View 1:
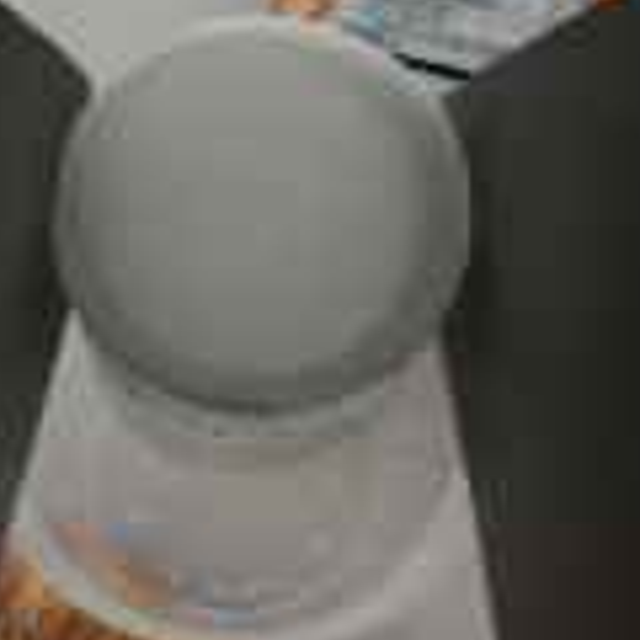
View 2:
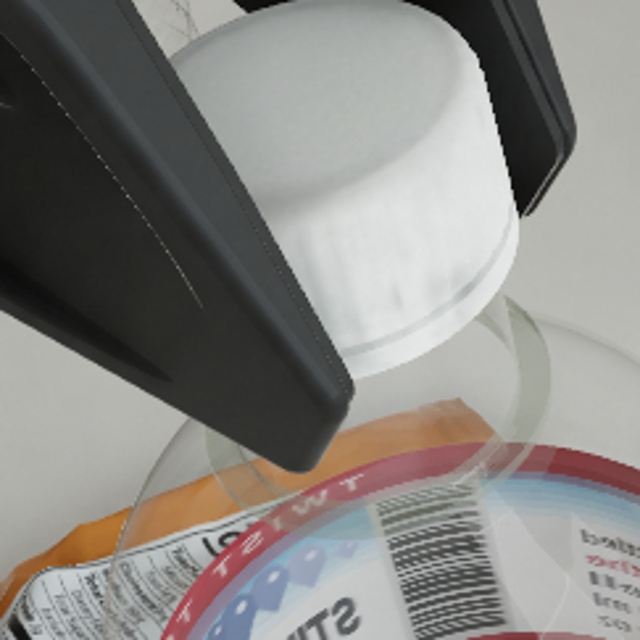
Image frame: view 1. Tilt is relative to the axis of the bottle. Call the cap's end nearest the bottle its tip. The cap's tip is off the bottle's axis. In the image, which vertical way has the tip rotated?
Up
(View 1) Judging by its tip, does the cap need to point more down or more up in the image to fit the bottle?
down
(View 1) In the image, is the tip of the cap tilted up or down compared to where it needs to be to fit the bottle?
up
